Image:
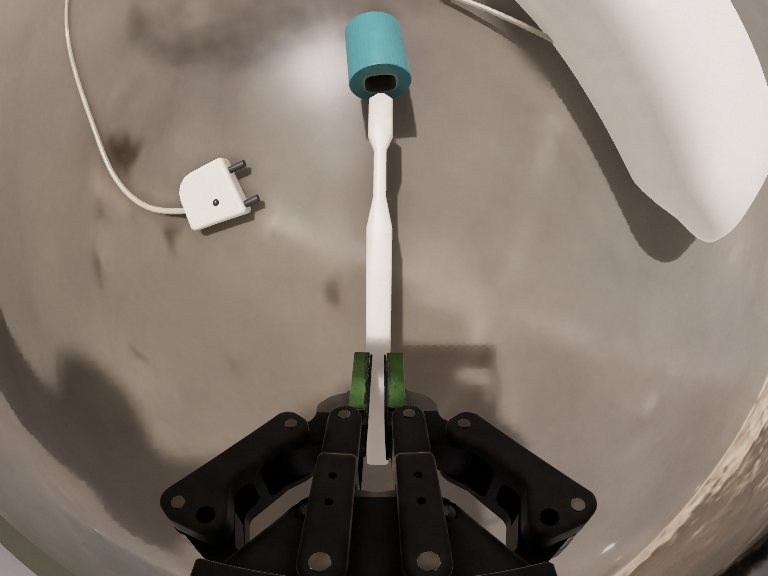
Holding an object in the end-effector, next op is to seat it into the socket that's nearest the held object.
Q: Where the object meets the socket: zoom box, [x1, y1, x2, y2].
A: [310, 30, 420, 140]
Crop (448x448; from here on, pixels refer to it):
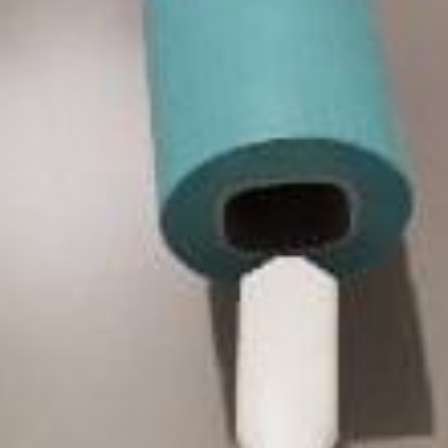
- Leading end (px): (289, 263)
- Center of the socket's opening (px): (287, 218)
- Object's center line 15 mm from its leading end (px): (287, 366)
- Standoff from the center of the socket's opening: 2 mm
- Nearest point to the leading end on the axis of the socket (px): (288, 229)
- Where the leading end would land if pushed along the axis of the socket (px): (287, 252)
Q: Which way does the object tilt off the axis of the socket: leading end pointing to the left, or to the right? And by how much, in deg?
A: Right, 7.1 degrees
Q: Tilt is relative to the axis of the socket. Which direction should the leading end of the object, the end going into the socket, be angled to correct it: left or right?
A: left
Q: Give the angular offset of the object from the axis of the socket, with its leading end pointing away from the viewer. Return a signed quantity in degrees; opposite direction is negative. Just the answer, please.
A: -6.6
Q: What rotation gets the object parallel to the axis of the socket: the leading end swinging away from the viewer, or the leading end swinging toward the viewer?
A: Away
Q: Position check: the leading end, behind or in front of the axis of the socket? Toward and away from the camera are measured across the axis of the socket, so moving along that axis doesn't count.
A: Behind
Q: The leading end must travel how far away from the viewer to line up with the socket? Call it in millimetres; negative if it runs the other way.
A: -7
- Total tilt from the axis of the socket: 9.7 degrees
